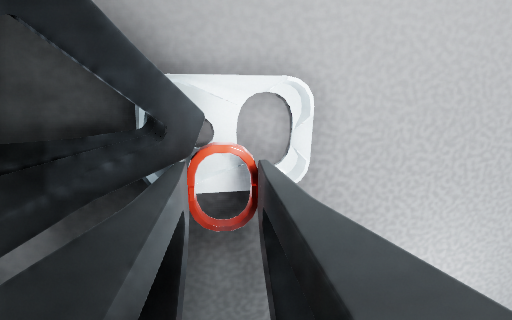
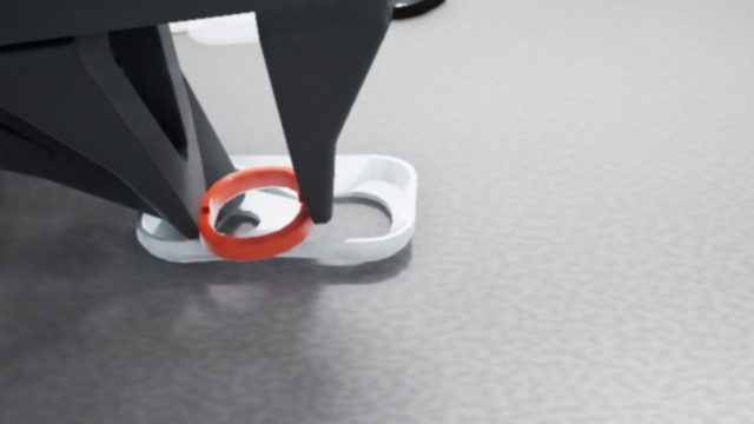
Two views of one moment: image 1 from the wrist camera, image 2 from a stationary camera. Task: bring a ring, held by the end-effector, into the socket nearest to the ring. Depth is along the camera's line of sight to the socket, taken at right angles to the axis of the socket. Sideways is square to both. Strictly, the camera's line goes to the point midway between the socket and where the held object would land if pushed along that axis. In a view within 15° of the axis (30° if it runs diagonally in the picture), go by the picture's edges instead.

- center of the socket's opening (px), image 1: (228, 136)
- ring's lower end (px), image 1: (223, 185)
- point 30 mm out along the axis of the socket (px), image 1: (248, 168)
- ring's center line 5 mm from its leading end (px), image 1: (223, 192)
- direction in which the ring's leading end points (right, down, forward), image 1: [-0.10, -0.35, 0.93]
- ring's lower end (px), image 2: (259, 220)
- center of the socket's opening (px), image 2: (278, 198)
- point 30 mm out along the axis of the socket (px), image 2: (270, 56)
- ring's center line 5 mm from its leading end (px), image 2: (254, 197)
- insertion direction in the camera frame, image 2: [0.02, 0.88, 0.47]
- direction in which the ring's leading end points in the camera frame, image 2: [0.14, 0.85, 0.50]
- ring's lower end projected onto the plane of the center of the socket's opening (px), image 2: (260, 235)
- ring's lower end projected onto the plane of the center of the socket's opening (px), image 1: (221, 181)
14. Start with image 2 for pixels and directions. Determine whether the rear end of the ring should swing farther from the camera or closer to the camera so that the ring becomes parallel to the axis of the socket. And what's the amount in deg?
2° farther
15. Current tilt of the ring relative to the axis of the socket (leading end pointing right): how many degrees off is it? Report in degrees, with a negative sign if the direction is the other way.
7
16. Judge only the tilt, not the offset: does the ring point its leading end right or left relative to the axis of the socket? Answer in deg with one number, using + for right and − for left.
7
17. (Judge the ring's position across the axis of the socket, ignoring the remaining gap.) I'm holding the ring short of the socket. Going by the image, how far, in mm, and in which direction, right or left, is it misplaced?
4 mm, left
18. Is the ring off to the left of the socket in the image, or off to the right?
It's off to the left.
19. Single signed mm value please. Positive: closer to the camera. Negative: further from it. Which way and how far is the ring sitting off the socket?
14
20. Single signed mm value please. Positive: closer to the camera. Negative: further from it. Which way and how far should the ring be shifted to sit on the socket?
-14
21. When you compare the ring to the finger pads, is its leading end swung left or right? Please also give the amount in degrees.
0°
